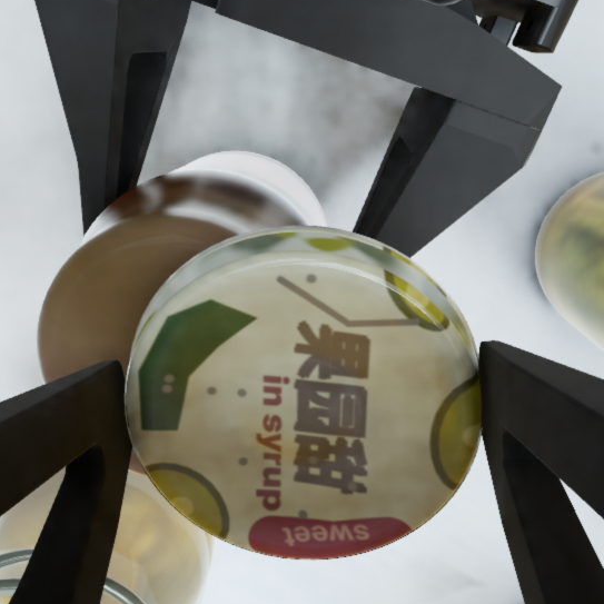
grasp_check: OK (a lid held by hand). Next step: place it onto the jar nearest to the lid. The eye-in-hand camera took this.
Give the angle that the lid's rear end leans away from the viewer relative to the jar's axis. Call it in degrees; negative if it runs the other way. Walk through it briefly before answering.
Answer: If it were straight, the lid would be seen about 24° from end-on
It's seen about 31° from end-on
Its rear end leans 31 - 24 = 7° away from the viewer, so its leading end points toward the viewer
So: 7
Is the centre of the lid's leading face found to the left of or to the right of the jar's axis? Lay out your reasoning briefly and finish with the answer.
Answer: Leading end at (300, 389), jar at (167, 361)
Gap along the axis ≈ 9.0 mm
Pushed straight on, it lands at (301, 369)
Its miss has a component of 130.4 px to the right
Scale that way ≈ 5.44 px/mm
Offset = 130.4 / 5.44 = 24.0 mm
So: Right
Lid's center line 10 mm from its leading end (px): (298, 422)
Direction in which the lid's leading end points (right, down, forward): [0.10, -0.35, 0.93]
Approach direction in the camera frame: [0.10, -0.23, 0.97]
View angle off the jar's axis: 25 degrees
